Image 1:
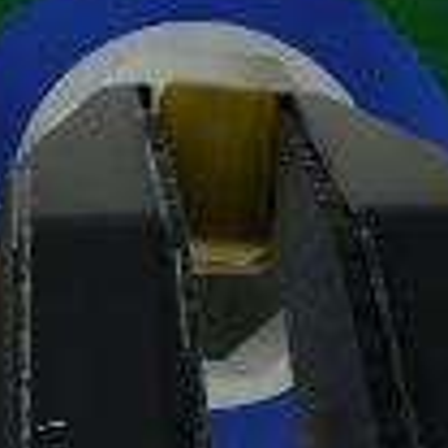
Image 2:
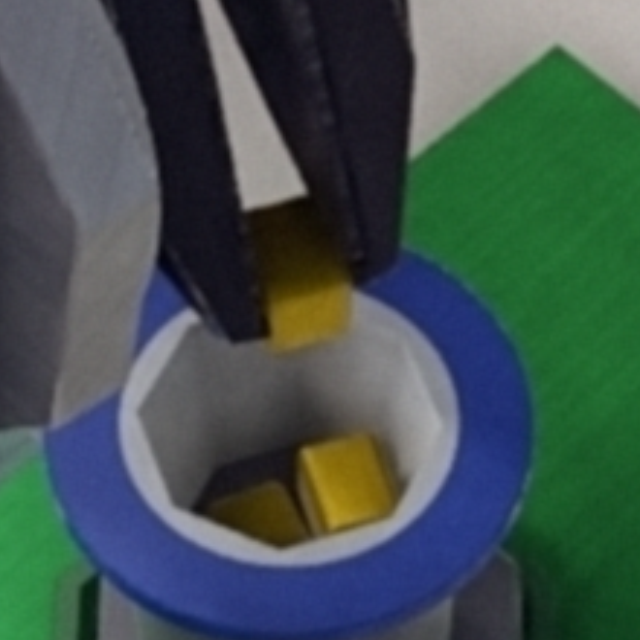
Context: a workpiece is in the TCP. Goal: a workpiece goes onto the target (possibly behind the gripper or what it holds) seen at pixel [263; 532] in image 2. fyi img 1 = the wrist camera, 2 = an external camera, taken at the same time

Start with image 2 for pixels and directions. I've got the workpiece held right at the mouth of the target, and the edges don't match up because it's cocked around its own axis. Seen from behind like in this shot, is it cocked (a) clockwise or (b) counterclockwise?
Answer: a

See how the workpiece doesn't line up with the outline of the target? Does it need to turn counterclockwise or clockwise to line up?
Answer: counterclockwise

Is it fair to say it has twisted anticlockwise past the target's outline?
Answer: No

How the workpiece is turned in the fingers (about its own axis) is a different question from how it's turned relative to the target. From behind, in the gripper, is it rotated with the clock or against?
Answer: with

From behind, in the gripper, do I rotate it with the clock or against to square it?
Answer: against

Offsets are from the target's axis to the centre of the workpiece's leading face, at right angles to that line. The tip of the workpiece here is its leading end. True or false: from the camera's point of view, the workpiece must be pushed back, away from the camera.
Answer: False

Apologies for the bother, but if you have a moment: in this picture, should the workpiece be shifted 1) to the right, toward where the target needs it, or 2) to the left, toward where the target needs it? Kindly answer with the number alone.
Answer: 2

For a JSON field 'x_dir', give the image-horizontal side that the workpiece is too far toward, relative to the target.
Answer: right

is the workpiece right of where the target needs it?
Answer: yes
